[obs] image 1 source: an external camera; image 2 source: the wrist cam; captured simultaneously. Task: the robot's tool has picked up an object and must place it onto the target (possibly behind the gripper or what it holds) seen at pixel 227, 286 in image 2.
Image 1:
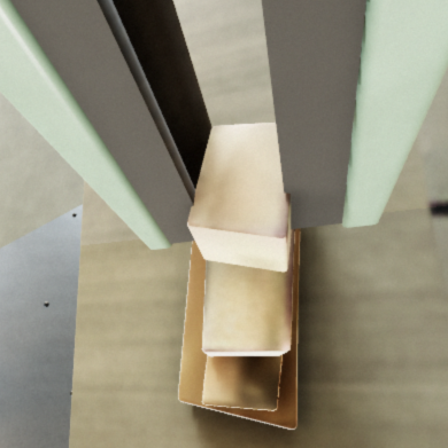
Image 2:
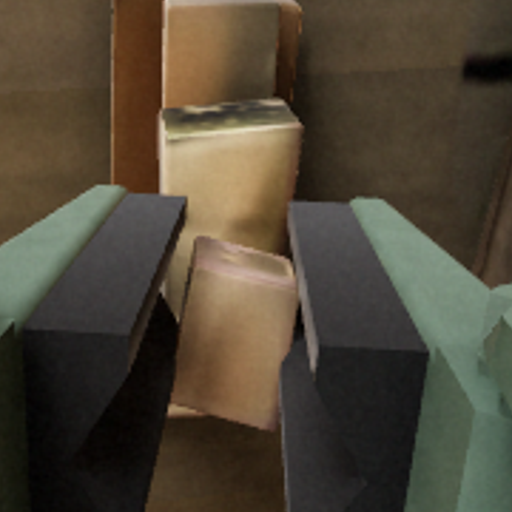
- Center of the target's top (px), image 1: (252, 238)
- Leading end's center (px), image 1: (253, 219)
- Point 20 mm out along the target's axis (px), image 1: (256, 186)
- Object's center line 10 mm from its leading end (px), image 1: (243, 184)
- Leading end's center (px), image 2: (235, 315)
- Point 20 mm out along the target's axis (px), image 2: (248, 359)
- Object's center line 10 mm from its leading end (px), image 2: (233, 344)
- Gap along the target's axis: 8.7 mm
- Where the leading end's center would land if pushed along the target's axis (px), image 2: (226, 286)
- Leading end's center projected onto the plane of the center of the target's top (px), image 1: (251, 238)

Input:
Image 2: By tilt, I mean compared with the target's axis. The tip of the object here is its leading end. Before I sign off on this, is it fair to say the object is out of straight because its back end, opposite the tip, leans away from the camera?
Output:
No

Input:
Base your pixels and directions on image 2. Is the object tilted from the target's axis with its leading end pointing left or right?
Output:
Right

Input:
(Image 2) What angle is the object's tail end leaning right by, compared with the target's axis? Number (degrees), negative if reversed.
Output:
-7
